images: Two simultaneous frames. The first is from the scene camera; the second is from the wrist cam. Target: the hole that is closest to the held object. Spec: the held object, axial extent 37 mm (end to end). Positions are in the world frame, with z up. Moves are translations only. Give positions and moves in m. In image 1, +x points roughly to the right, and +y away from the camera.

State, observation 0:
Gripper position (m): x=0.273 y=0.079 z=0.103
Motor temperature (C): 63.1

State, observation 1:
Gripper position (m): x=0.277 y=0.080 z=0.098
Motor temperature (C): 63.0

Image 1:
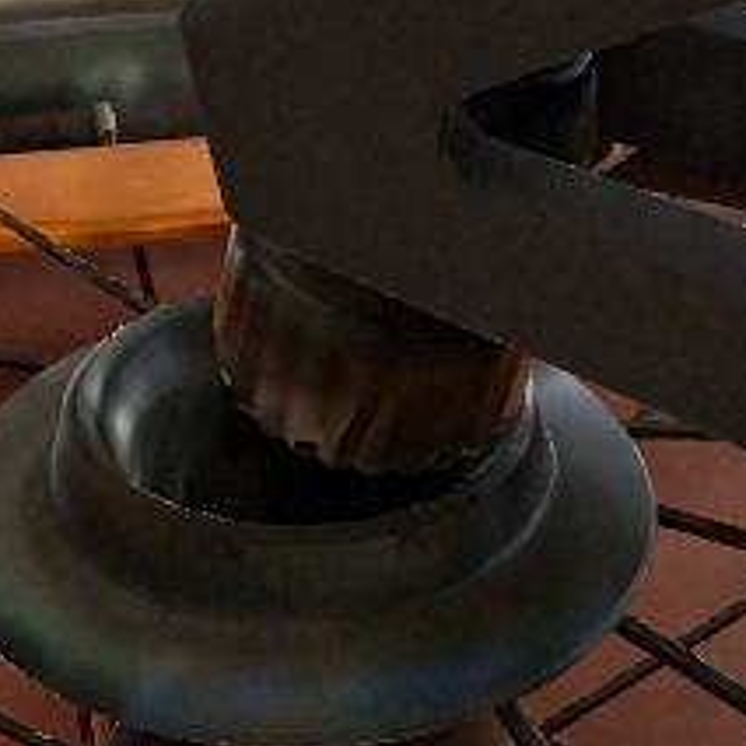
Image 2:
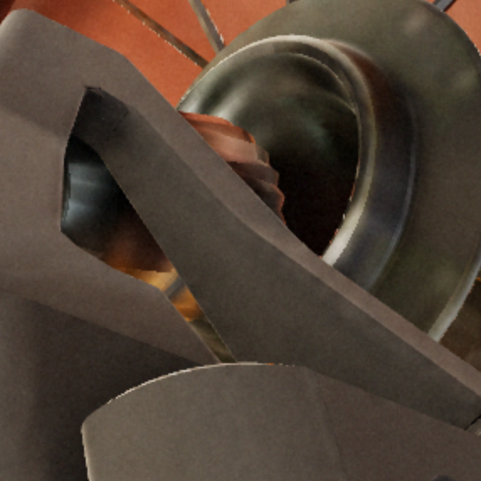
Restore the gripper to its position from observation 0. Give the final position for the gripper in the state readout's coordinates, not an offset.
x=0.273 y=0.079 z=0.103
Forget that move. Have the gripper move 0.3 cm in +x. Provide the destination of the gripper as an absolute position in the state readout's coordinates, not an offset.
x=0.280 y=0.080 z=0.098
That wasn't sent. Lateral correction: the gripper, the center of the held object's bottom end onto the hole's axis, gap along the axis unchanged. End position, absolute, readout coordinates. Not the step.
x=0.272 y=0.085 z=0.098
